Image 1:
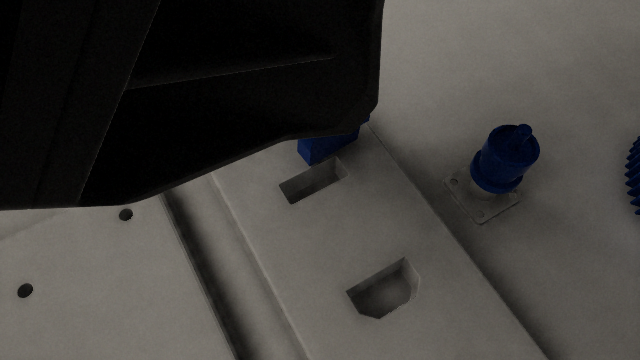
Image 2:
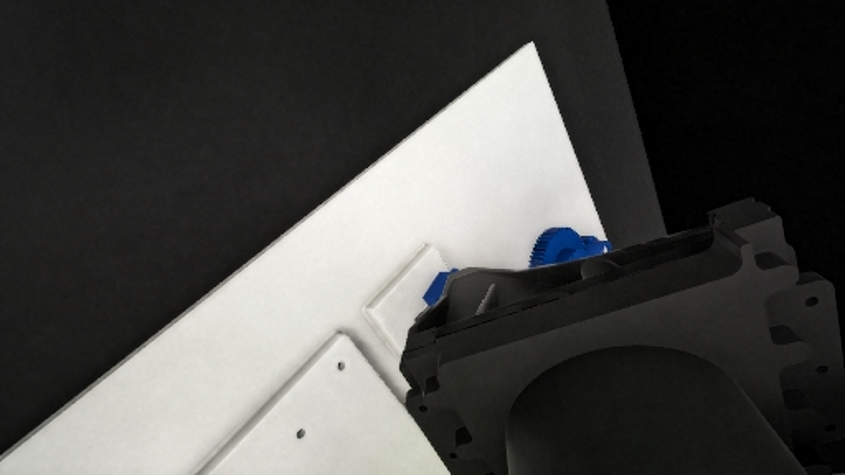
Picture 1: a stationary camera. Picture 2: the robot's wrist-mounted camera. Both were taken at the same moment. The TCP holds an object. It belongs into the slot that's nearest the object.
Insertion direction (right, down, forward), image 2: [-0.64, 0.00, 0.77]
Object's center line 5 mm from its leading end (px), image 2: (441, 289)
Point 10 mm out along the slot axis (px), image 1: (313, 162)
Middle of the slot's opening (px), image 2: (429, 311)
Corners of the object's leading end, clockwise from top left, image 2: (439, 271), (445, 279), (428, 306), (422, 297)
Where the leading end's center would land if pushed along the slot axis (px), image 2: (433, 288)
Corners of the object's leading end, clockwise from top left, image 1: (296, 151), (344, 124), (357, 139), (309, 166)
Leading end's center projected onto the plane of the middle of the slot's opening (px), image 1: (327, 146)

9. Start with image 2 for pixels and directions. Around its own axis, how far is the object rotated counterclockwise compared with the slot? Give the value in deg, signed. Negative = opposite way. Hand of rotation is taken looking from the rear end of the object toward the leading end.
+6

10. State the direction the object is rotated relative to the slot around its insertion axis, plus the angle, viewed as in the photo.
counterclockwise, 6°
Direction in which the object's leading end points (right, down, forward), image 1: [-0.07, 0.51, 0.86]
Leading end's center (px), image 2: (434, 288)
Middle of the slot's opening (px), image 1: (314, 179)
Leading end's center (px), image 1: (327, 145)
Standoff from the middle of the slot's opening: 0.8 mm
